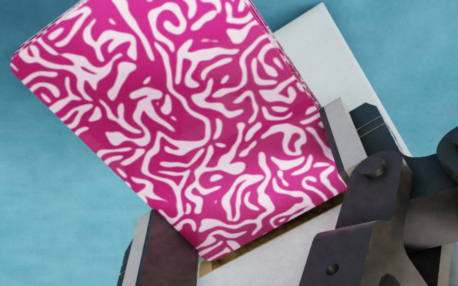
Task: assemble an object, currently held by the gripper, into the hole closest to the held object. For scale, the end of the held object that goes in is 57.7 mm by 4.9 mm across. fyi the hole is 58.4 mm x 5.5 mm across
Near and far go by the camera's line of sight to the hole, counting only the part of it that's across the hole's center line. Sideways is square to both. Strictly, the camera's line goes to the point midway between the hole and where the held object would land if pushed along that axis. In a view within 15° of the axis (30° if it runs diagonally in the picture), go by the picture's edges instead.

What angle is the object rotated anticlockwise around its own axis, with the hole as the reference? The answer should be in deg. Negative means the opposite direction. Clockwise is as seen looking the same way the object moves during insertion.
-1

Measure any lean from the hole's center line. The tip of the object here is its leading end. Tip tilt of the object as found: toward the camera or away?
As found, the tip is tilted 3° toward the camera.

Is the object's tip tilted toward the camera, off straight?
Yes.
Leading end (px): (284, 219)
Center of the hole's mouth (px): (287, 224)
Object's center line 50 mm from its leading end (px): (189, 106)
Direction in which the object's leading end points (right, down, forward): [0.56, 0.65, 0.51]
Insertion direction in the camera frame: [0.54, 0.64, 0.55]
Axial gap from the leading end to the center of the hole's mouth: 2.3 mm
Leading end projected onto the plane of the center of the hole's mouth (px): (288, 223)
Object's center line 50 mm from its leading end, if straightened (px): (192, 108)
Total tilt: 3 deg
